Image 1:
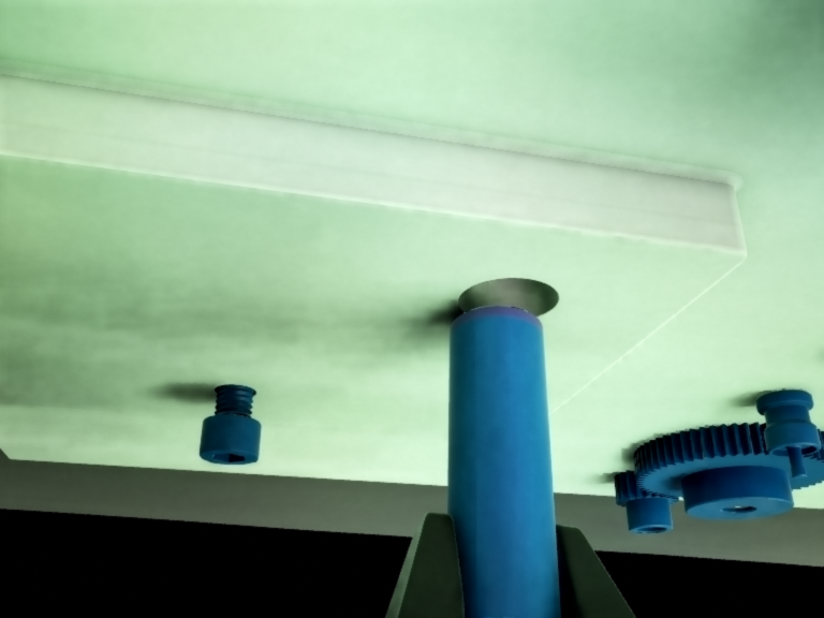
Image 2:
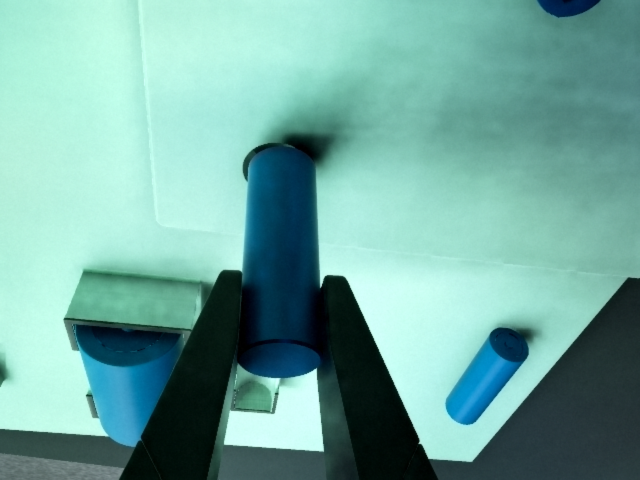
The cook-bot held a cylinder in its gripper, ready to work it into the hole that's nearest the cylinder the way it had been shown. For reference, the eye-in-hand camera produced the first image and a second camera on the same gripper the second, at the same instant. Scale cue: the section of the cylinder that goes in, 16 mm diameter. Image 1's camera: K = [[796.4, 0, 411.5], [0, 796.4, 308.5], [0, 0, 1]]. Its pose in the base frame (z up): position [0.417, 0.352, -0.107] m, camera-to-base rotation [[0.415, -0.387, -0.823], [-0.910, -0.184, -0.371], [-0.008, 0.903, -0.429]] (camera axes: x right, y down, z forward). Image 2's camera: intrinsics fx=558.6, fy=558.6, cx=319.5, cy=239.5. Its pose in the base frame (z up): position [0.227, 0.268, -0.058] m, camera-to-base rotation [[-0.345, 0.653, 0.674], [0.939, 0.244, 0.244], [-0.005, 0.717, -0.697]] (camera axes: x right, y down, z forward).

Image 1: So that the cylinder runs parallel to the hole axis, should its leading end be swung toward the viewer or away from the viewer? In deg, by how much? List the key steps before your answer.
Leading end at (496, 328)
30 mm back along its center line: (500, 498)
If it were straight, that would be at (503, 504)
The difference has a component of 4.9 px toward the viewer
At about 1.37 px/mm, that's 4.9 / 1.37 = 3.6 mm
Its back end leans asin(3.6 / 30) = 7° that way, so its leading end points away from the viewer
So: Toward, 7 degrees

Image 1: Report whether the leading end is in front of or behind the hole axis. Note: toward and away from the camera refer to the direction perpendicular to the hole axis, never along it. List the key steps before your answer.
Image 1: leading end at (496, 328), hole at (508, 301)
Image 2: leading end at (282, 169), hole at (277, 171)
Let g be the gap along the axis, d the offset away from image 1's camera, and s the offset to the right in image 1
s ≈ -2.2 mm
In image 1 it looks 4.5 mm out along the axis: 0.9 g + 0.43 d = 4.5
In image 2 it looks -0.5 mm out along the axis: 0.63 g - 0.74 d + 0.25 s = -0.5
Solving: g = 3.6 mm, d = 3.0 mm
So: Behind

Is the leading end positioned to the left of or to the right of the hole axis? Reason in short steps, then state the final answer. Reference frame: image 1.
Leading end at (496, 328), hole at (508, 301)
Gap along the axis ≈ 3.6 mm
Pushed straight in, it lands at (495, 309)
Its miss has a component of 13.1 px to the left
Scale that way ≈ 5.85 px/mm
Offset = 13.1 / 5.85 = 2.2 mm
So: Left
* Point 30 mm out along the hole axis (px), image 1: (516, 476)
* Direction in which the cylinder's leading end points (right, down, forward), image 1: [0.04, -0.85, 0.53]
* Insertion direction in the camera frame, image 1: [0.01, -0.90, 0.43]
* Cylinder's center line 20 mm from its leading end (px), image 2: (281, 235)
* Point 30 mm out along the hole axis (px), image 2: (268, 261)
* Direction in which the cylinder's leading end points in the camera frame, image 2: [-0.03, -0.79, 0.61]
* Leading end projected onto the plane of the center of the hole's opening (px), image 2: (283, 160)
